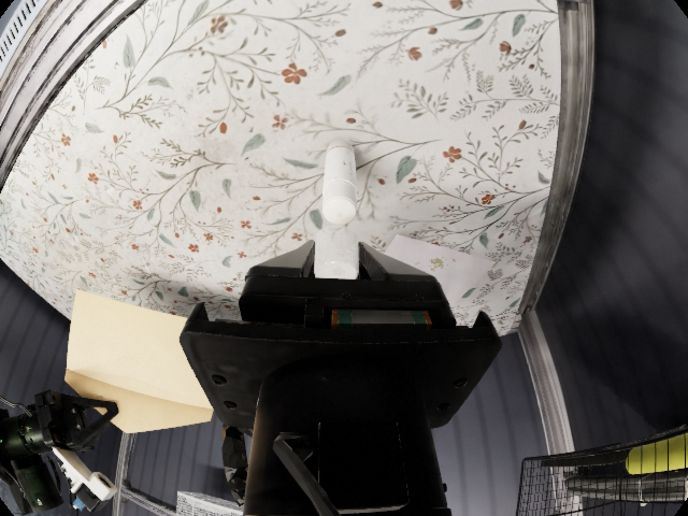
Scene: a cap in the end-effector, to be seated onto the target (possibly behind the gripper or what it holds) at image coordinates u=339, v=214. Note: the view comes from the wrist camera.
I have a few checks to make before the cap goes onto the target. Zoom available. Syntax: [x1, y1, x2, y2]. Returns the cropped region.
[270, 160, 380, 270]
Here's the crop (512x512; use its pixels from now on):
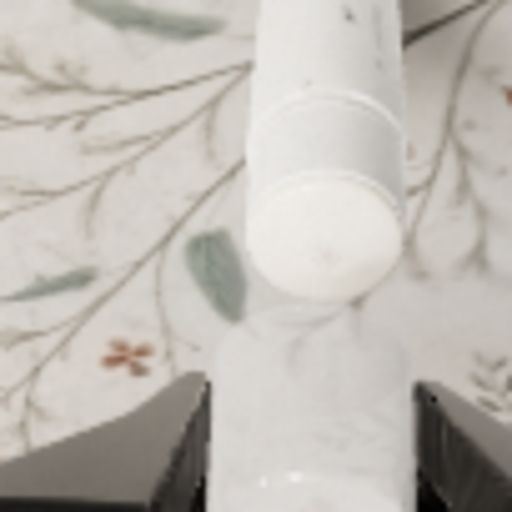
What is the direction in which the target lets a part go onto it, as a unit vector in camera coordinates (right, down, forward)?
[-0.01, -0.74, 0.67]
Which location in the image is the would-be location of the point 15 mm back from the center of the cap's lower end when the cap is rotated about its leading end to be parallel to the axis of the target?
[311, 449]
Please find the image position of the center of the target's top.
[326, 252]
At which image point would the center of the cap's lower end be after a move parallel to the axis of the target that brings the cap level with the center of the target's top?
[315, 255]
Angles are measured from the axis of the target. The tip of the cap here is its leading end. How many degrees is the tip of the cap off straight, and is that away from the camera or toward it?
10°, toward the camera
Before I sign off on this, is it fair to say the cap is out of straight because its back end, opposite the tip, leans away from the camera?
Yes
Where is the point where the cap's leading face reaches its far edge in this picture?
[312, 420]
